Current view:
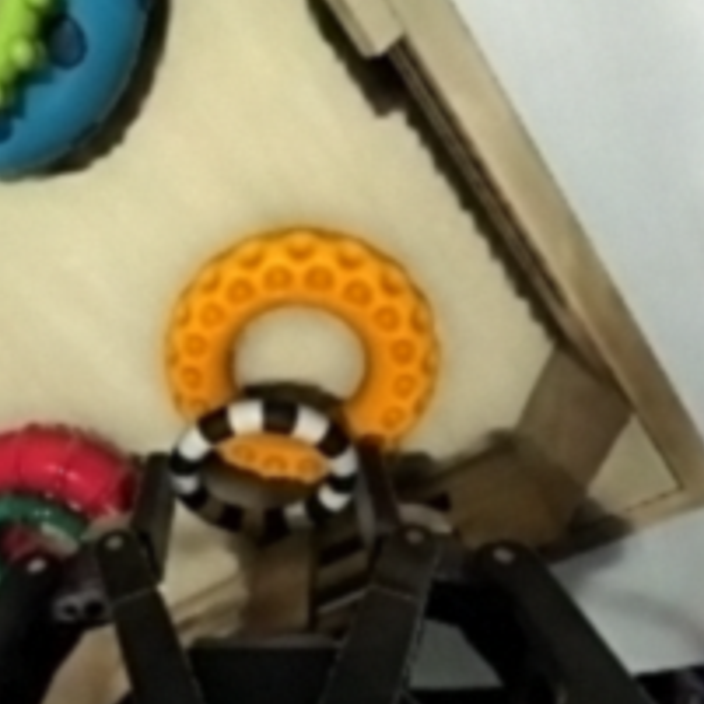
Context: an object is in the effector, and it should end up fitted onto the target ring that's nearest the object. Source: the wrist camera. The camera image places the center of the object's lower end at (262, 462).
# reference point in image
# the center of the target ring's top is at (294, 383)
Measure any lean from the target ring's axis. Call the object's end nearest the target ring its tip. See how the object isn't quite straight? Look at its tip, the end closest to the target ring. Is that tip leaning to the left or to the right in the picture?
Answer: Left

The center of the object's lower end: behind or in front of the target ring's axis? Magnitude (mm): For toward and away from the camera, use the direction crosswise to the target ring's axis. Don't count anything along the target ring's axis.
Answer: behind, 26 mm

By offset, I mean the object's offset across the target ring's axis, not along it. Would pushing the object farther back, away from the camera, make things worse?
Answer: Yes

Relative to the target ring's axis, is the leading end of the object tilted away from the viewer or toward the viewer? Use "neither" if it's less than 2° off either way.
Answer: toward

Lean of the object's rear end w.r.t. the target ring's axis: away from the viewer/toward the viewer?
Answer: away

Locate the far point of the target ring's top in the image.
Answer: (280, 480)

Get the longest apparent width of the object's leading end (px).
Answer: 178 px

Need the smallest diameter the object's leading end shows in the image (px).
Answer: 119 px
